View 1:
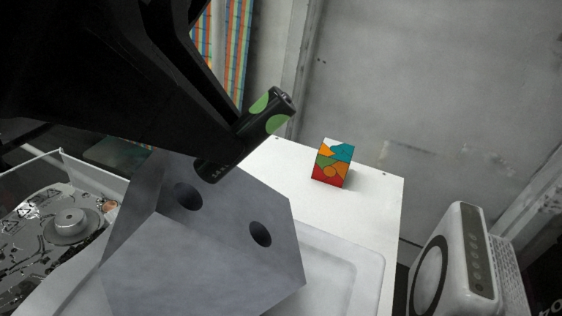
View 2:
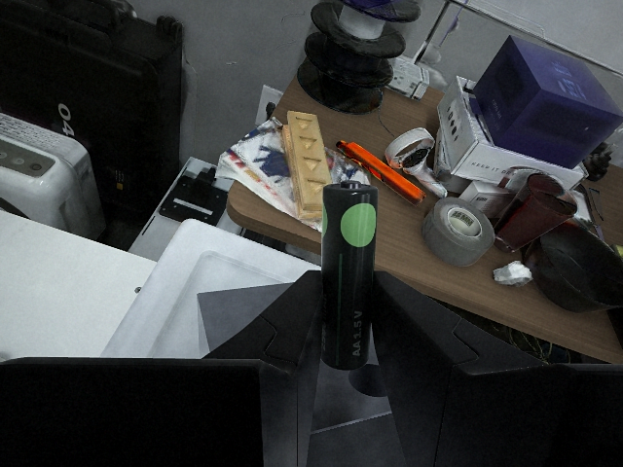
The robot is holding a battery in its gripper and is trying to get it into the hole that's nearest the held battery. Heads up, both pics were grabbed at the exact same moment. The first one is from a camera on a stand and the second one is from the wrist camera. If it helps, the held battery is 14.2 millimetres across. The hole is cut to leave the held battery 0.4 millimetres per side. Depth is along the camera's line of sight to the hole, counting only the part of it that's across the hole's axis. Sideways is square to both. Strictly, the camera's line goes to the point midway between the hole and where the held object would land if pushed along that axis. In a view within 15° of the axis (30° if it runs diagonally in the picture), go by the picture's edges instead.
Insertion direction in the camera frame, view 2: [-0.05, 0.95, 0.30]
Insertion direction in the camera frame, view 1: [-0.69, 0.62, 0.36]

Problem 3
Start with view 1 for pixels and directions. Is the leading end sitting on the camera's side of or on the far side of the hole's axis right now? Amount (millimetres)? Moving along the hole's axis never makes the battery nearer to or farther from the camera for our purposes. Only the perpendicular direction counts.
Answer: Far side, 10 mm

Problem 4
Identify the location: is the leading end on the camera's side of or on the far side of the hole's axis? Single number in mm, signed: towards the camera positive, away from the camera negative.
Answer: -10
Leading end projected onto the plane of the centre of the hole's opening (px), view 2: (341, 381)
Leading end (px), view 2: (343, 357)
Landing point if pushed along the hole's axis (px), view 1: (193, 183)
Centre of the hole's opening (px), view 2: (373, 379)
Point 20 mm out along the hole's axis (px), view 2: (380, 320)
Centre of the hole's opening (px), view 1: (188, 196)
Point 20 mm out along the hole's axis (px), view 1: (217, 167)
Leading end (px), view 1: (205, 172)
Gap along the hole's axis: 8 mm
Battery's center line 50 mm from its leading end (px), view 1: (286, 97)
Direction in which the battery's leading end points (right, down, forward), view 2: [-0.01, 0.96, 0.26]

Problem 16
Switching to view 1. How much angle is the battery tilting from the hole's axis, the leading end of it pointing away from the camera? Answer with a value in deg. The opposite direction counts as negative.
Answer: -2

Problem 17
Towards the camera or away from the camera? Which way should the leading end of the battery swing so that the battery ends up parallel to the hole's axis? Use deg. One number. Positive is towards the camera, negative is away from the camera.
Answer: -2
